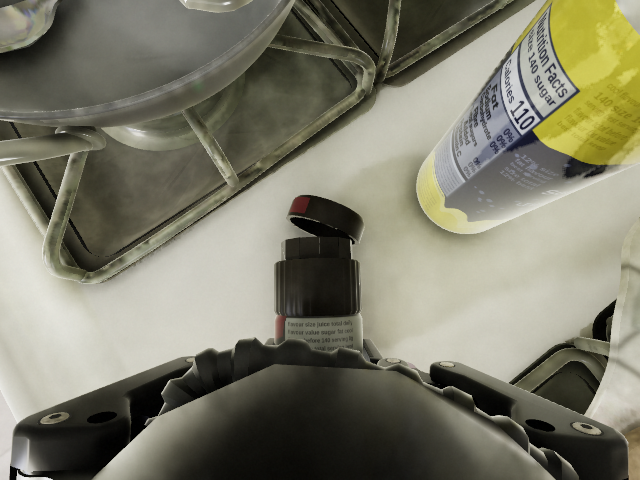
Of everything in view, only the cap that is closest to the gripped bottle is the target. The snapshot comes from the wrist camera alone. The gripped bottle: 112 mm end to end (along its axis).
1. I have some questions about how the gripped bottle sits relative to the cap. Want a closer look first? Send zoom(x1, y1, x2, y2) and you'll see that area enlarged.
zoom(200, 120, 430, 350)
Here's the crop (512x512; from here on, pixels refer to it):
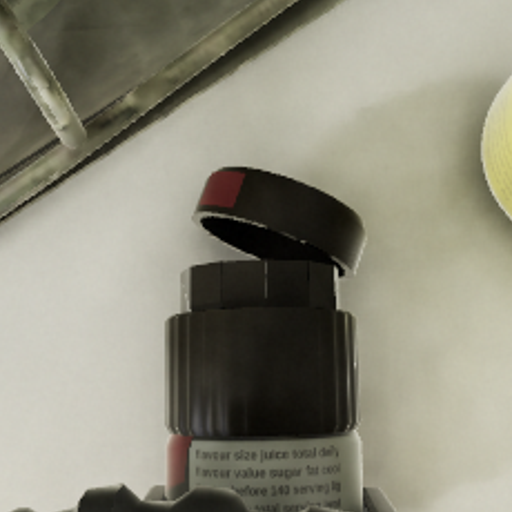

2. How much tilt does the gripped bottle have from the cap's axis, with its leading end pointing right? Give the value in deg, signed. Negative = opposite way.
-21

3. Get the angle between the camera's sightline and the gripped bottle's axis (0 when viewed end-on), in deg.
81°

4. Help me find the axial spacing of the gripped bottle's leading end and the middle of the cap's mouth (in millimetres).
8 mm

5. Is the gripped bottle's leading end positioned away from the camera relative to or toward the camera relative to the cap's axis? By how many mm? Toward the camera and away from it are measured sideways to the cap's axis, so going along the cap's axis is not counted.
Hard to tell from this view: somewhere between 17 mm toward and 6 mm toward. I'd look again from closer, or from another side.

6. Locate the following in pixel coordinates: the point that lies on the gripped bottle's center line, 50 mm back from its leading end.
(264,500)

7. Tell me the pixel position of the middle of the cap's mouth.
(272,248)

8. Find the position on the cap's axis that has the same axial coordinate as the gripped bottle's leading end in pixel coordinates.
(260,279)

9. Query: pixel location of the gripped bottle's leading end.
(260,271)

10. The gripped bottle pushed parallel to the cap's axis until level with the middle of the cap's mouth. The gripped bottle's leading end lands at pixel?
(272,239)

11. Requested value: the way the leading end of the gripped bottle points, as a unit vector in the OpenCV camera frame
[-0.02, -0.99, 0.15]

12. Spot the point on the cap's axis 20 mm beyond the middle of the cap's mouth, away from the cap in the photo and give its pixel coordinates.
(242,326)

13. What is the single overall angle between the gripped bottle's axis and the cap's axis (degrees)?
21°
